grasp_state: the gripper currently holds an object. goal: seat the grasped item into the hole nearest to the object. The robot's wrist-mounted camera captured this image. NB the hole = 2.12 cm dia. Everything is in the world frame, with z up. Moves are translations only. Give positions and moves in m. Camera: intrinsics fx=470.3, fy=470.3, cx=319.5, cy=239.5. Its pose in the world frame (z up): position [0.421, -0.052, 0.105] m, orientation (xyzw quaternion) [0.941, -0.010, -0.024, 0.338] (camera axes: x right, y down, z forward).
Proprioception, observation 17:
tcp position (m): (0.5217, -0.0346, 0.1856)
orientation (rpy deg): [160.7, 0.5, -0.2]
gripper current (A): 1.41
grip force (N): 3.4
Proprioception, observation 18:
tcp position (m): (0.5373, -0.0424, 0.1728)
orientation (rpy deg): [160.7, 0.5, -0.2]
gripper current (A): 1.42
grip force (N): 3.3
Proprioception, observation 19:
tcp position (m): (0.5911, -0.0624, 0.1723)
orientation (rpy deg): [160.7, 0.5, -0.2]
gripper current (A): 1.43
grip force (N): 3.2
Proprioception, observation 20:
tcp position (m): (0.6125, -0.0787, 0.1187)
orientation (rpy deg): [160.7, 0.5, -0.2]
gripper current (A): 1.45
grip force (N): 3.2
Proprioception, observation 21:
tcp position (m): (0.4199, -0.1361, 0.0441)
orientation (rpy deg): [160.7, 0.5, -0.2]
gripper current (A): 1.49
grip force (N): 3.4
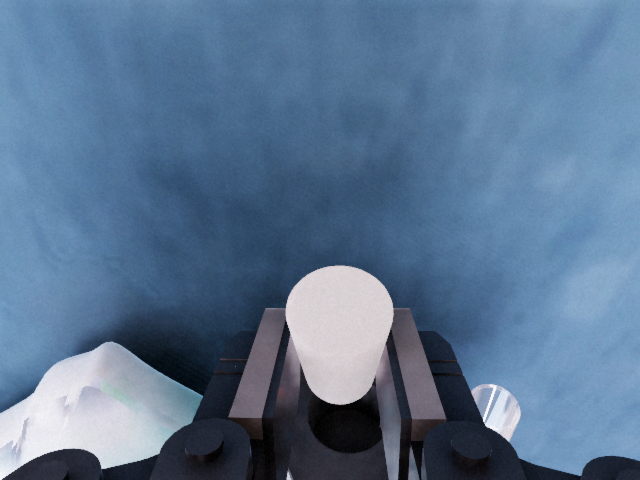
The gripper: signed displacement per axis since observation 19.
(-0.1712, -0.0737, -0.1282)

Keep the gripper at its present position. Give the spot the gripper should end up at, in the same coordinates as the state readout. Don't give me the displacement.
(0.4199, -0.1361, 0.0441)

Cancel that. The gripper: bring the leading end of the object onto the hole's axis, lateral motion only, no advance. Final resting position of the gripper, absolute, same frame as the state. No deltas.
(0.4220, -0.1361, 0.0424)
